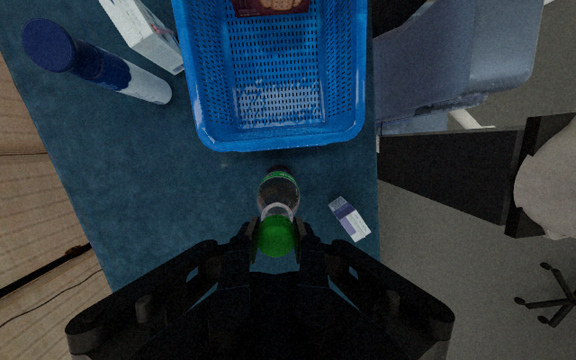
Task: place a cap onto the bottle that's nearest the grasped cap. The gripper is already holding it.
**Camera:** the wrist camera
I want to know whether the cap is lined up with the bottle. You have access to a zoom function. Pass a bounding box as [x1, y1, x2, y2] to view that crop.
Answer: [210, 180, 310, 280]
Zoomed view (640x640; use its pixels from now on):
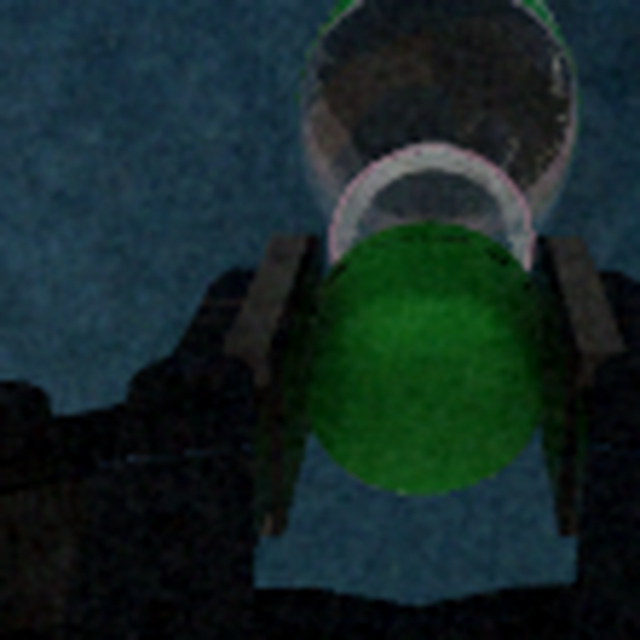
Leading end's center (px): (427, 321)
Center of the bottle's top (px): (429, 292)
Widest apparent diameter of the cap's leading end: 226 px
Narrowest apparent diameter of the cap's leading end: 193 px
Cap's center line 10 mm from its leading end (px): (426, 367)
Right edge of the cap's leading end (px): (539, 324)
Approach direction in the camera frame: [-0.04, -0.22, 0.97]
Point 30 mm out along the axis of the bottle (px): (422, 413)
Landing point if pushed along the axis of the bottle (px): (430, 278)
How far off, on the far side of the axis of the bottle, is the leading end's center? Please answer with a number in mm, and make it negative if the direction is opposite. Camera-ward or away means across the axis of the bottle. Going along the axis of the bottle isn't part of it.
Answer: -2.4
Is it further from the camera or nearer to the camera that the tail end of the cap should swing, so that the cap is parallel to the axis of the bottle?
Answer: Nearer
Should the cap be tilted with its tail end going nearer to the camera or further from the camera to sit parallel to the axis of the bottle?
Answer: Nearer
